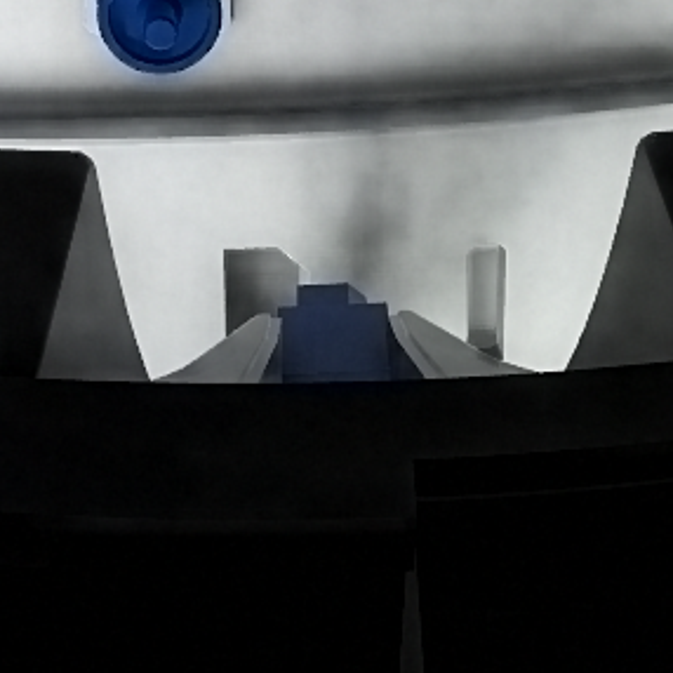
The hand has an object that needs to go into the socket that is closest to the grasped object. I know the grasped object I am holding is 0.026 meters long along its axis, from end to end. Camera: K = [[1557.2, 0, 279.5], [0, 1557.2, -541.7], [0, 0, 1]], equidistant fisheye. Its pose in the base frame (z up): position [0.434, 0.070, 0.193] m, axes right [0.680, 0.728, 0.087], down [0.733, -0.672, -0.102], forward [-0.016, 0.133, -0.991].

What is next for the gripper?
Tilt the object's rear end 6° right, pivoting on its leading end. Move the object 7.0 mm left and 1.7 mm closer to the camera. Then push it straight in.
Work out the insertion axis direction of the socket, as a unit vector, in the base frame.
[0.00, 0.00, -1.00]
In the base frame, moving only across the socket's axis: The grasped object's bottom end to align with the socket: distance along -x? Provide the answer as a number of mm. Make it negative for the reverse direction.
+5.1
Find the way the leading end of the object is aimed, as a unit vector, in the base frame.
[0.06, 0.09, -0.99]
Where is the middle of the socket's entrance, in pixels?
(267,315)
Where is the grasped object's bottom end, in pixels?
(334,344)
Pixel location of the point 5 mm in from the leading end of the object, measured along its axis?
(335,363)
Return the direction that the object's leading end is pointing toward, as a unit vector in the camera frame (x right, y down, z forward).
[0.01, 0.08, 1.00]
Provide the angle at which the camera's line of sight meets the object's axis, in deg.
28
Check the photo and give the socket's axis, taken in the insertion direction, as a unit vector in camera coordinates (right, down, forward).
[-0.09, 0.10, 0.99]
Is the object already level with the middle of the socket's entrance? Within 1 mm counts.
no
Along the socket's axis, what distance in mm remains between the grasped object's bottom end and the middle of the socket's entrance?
8.4 mm
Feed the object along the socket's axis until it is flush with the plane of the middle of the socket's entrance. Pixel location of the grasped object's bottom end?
(325,315)
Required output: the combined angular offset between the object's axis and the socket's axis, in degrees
6
